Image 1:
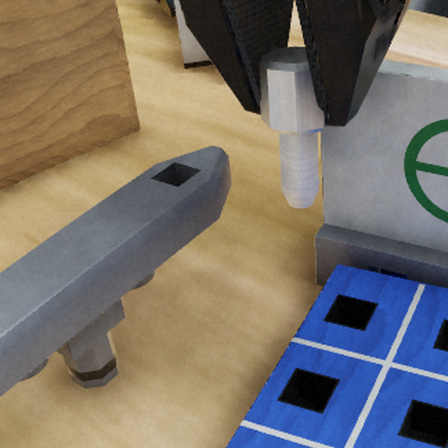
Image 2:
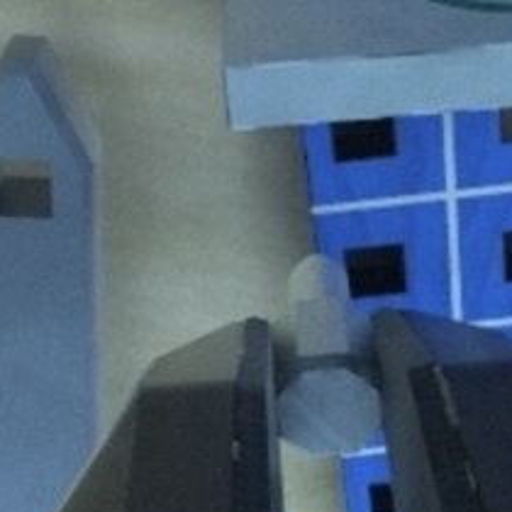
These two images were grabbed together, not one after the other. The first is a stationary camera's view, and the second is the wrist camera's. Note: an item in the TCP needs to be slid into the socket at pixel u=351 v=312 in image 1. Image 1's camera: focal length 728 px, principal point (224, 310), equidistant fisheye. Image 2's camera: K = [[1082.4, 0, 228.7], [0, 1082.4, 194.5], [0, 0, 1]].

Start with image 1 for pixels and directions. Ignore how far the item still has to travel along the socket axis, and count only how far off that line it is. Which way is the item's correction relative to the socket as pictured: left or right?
Right
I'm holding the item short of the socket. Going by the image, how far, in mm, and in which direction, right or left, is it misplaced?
8.8 mm, left
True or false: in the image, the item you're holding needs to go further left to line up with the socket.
False
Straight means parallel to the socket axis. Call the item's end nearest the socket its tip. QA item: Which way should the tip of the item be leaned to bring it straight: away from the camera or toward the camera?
The tip should be leaned 4.4° away from the camera.
